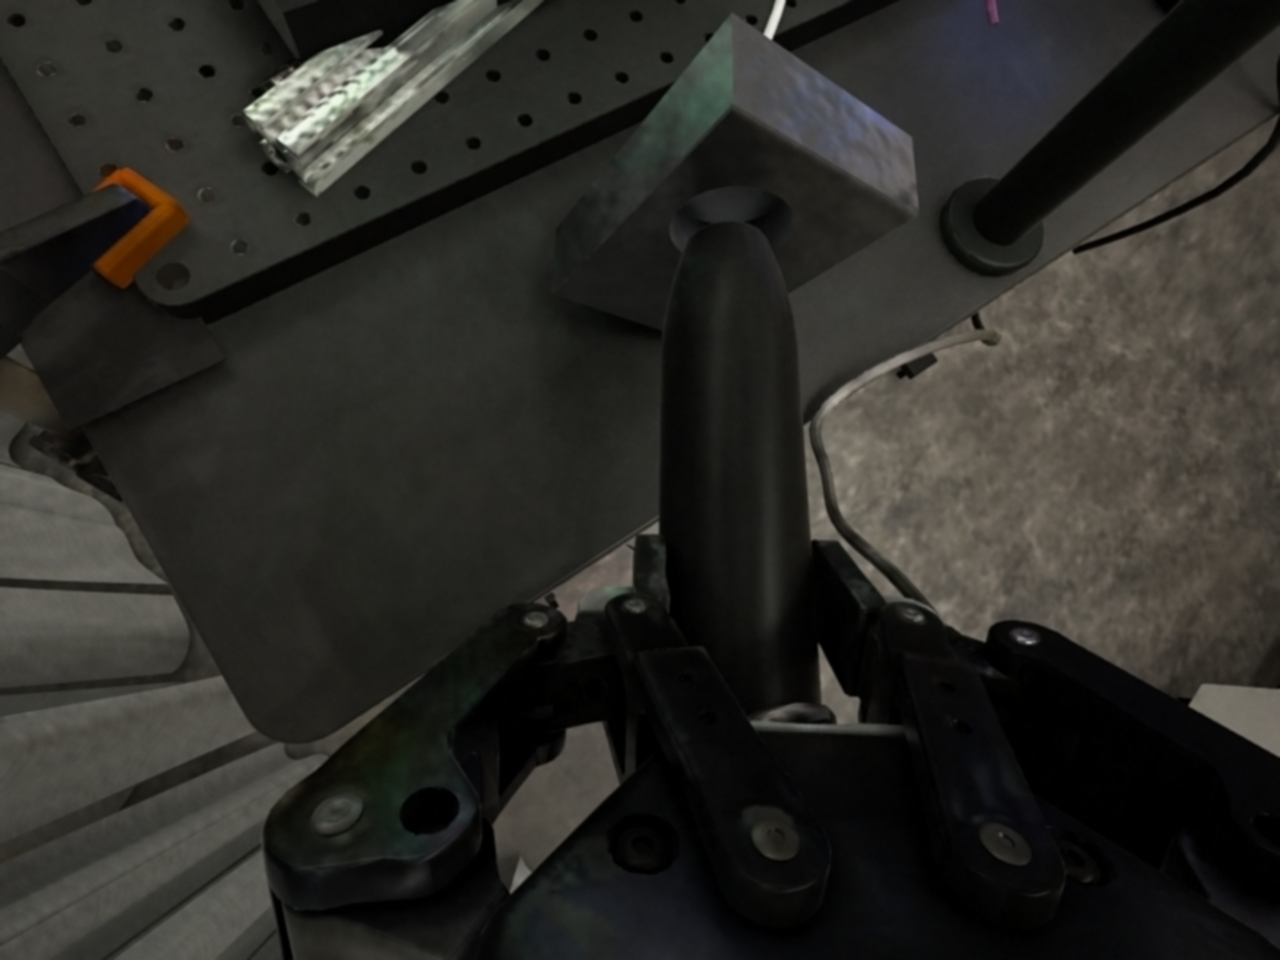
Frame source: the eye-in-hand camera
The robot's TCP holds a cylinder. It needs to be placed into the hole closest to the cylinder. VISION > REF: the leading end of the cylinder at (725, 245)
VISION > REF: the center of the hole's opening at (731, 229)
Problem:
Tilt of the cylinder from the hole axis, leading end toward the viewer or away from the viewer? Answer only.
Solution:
away

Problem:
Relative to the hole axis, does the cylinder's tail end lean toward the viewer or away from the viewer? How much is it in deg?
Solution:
toward, 3 degrees

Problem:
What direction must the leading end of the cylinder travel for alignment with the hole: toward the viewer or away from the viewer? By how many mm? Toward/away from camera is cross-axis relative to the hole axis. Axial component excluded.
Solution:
away, 6.5 mm

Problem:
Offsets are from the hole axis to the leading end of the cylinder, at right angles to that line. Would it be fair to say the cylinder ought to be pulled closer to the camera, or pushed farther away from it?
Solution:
pushed
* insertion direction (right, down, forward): [0.03, -0.97, 0.25]
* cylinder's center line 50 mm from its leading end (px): (728, 395)

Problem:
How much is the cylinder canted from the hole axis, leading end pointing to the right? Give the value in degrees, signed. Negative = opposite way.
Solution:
-1
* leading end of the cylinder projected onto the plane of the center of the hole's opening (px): (725, 216)
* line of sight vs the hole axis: 54 degrees
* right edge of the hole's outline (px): (794, 225)
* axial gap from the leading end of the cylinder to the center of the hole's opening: 10.3 mm
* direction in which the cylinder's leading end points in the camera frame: [0.02, -0.95, 0.30]
